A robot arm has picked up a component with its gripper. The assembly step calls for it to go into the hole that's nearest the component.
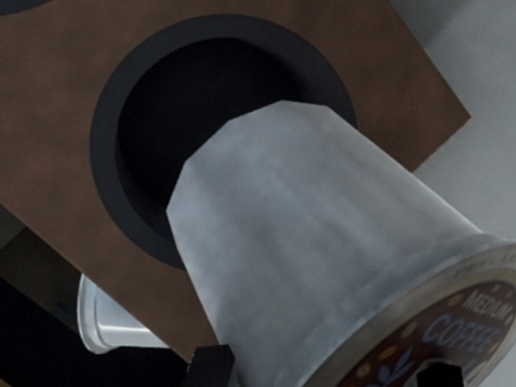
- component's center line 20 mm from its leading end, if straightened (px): (288, 214)

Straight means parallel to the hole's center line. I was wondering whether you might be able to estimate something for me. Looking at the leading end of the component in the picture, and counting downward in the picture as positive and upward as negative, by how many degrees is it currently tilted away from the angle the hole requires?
-27°
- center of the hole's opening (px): (233, 150)
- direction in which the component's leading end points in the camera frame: [-0.57, -0.60, 0.57]
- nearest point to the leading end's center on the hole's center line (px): (248, 167)
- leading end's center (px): (263, 185)

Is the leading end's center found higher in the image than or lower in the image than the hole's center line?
lower

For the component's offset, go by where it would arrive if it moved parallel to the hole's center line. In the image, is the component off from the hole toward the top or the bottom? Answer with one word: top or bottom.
bottom
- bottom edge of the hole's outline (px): (238, 255)
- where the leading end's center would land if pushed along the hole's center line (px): (247, 165)
